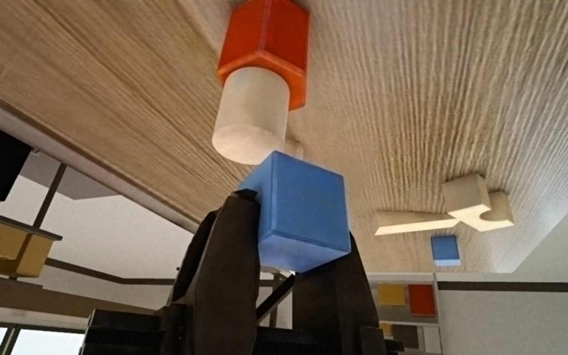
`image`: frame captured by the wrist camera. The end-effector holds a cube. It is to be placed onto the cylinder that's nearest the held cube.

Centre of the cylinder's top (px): [247, 147]
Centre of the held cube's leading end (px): [289, 180]
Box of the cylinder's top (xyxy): [211, 126, 283, 165]
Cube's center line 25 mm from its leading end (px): [289, 245]
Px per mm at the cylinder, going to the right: 2.5
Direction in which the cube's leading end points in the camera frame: [0.01, -0.85, 0.53]
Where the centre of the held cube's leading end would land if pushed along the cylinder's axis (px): [292, 145]
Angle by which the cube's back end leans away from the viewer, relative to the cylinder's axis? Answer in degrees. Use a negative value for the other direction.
-5
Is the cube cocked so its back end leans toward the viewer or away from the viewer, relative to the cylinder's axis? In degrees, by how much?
Toward, 5 degrees
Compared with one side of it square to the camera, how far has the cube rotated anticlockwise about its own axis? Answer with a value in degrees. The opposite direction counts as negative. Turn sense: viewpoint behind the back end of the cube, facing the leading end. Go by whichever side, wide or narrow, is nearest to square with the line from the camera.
-33
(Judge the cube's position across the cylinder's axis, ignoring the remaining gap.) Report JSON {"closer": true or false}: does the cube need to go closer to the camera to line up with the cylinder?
{"closer": false}
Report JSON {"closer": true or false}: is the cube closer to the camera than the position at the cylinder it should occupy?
{"closer": true}
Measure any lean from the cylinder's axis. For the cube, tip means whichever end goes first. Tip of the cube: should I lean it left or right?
Right.
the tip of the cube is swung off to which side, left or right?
left
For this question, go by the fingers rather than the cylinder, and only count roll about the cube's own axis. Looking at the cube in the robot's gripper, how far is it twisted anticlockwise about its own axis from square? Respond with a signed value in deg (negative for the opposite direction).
1
